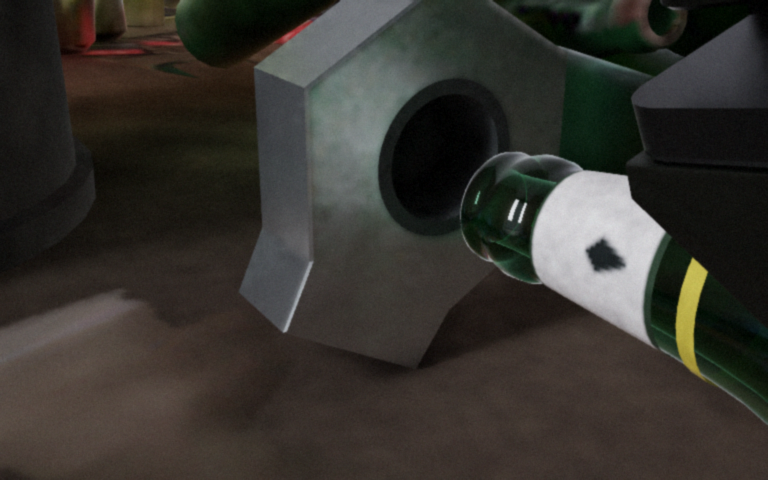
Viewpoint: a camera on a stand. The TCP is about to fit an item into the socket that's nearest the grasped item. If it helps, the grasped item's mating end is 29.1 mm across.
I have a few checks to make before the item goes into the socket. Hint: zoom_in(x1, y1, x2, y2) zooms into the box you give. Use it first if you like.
zoom_in(250, 0, 720, 470)
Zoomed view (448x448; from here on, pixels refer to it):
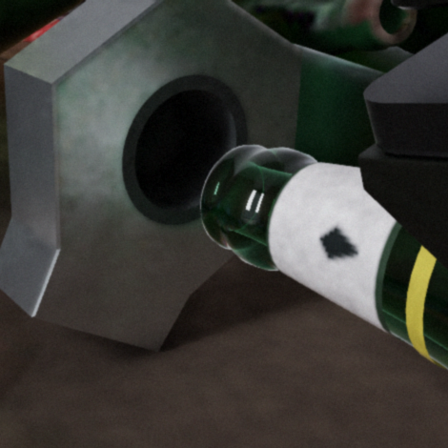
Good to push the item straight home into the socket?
No. Swing the item's tail end 4° toward the bottom of the picture and 4° nearer to the camera, pivoting on its leading end. Move the item 4.8 mm toward the top of the picture and 14.8 mm nearer to the camera. Then guide it straight in.
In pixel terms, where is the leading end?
(235, 194)
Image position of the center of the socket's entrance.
(187, 151)
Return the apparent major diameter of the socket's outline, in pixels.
126
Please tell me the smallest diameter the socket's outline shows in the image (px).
96
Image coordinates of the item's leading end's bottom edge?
(216, 243)
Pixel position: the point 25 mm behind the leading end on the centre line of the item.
(313, 221)
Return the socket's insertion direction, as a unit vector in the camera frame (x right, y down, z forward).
[-0.54, -0.33, 0.78]
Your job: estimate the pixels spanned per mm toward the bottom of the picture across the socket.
4.1
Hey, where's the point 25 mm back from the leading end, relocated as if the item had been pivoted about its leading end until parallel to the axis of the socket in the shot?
(305, 227)
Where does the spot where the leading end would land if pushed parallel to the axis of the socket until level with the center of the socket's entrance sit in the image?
(219, 187)
